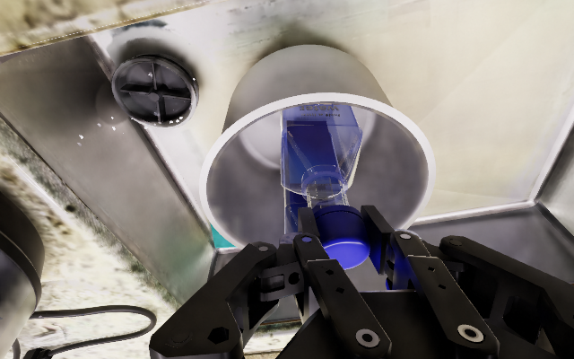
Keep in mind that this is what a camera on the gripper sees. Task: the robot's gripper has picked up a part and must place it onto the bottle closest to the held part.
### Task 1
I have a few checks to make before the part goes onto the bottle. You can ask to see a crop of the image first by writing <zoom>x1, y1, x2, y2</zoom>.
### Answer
<zoom>240, 180, 370, 310</zoom>
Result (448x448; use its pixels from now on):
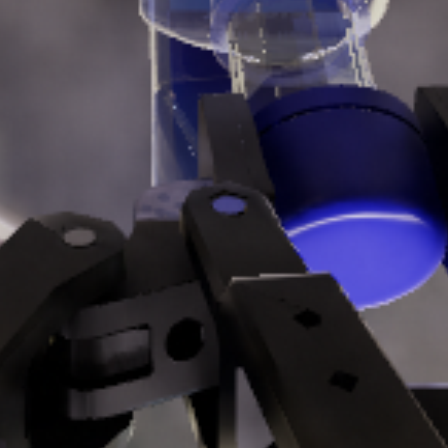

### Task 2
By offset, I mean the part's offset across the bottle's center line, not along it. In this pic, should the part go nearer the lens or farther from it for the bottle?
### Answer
Farther

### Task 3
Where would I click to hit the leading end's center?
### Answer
[327, 148]

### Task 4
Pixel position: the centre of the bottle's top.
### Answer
[303, 111]

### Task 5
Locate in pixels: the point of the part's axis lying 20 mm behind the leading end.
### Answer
[347, 251]

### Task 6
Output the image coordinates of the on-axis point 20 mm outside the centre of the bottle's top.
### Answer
[319, 200]

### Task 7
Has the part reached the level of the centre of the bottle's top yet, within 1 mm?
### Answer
no

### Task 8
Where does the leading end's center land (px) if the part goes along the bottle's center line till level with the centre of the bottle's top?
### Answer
[315, 85]

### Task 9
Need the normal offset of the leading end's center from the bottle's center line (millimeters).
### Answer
7 mm
